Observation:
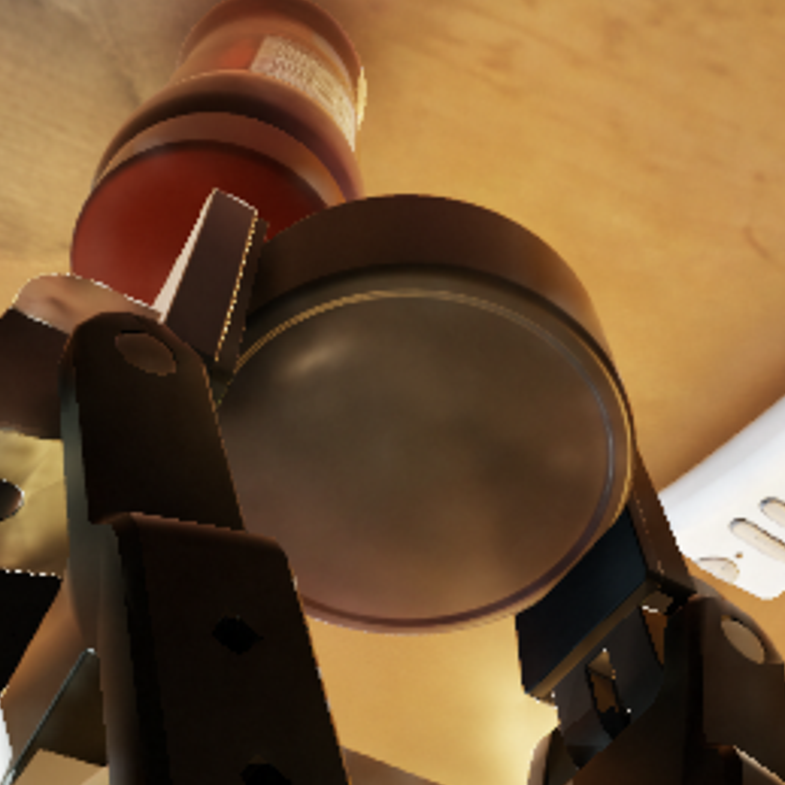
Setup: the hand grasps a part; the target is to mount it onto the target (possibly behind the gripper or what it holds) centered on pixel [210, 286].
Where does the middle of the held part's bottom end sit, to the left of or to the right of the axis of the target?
Right
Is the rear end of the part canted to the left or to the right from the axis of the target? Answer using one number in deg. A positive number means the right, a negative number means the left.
-1.1
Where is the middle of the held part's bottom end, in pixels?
(402, 383)
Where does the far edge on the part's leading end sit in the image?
(375, 534)
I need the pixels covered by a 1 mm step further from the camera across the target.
6.3
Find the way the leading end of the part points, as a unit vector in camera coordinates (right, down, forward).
[0.03, -0.55, 0.83]
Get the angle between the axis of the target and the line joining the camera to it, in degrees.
27.3
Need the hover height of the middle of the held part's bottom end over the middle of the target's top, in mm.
22
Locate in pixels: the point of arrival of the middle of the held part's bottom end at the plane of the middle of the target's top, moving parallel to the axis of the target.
(397, 301)
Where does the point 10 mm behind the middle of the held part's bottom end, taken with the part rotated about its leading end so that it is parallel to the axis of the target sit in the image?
(406, 428)
